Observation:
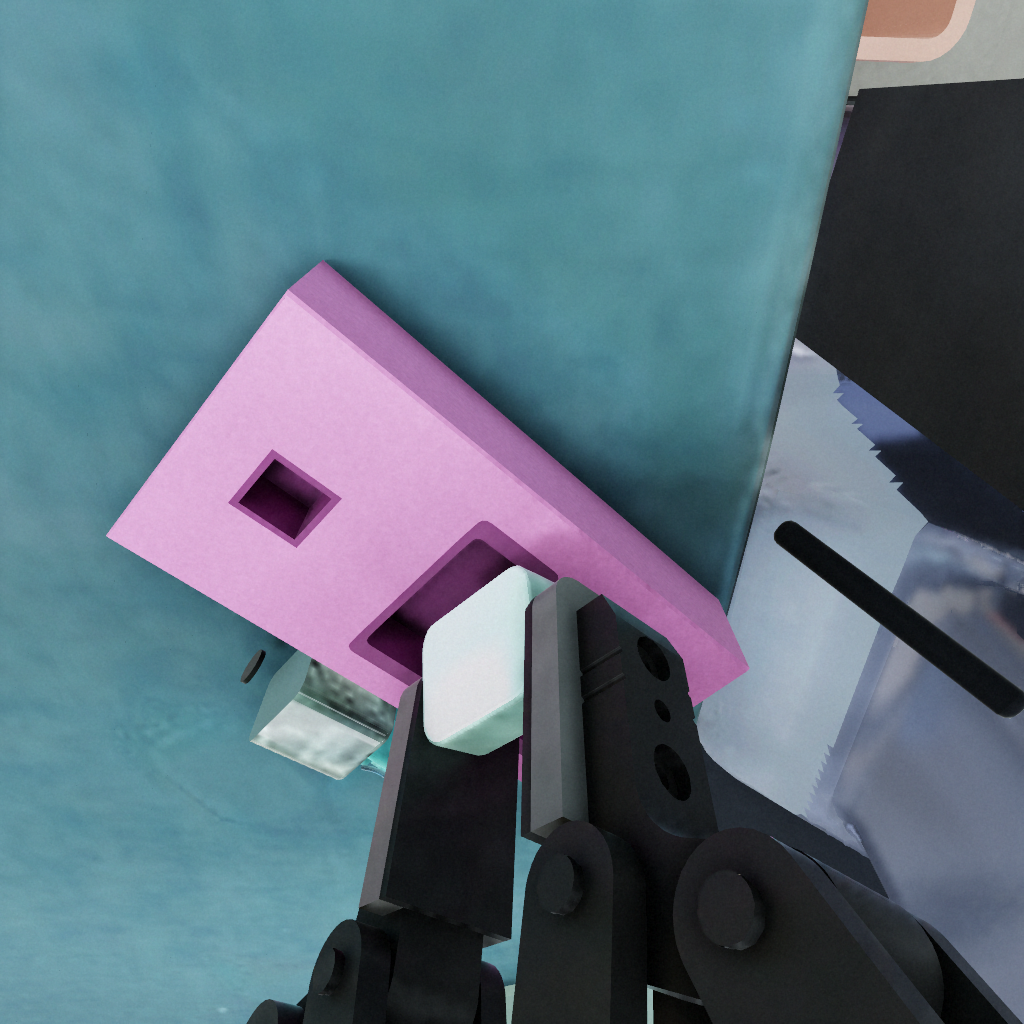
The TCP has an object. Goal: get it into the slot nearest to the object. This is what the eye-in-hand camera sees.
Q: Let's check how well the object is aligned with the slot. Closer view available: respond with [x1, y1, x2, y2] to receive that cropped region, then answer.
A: [260, 430, 650, 820]
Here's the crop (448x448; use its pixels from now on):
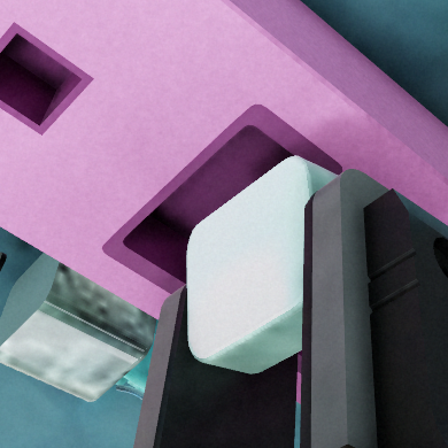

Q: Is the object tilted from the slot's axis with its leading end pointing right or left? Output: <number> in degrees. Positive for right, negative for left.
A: -5

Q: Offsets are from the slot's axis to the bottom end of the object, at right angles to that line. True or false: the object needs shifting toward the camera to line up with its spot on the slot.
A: False

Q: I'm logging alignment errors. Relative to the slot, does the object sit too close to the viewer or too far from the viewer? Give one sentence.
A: It sits too close to the viewer.

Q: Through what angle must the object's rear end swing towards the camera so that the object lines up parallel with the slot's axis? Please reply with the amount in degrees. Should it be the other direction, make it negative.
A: +16

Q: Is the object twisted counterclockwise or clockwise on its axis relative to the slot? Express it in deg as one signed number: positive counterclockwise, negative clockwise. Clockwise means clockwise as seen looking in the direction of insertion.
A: +2

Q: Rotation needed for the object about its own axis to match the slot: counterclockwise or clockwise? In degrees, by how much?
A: Clockwise, 2 degrees

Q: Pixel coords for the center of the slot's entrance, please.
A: [218, 210]

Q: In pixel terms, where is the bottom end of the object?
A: [263, 204]

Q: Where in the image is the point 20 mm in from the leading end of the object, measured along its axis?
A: [272, 331]

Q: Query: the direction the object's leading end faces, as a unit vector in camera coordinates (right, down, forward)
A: [-0.08, -0.74, 0.67]

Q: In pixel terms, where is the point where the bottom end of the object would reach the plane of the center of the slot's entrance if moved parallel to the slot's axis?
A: [264, 172]

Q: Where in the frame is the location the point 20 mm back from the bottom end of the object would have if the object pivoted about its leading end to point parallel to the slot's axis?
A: [262, 305]
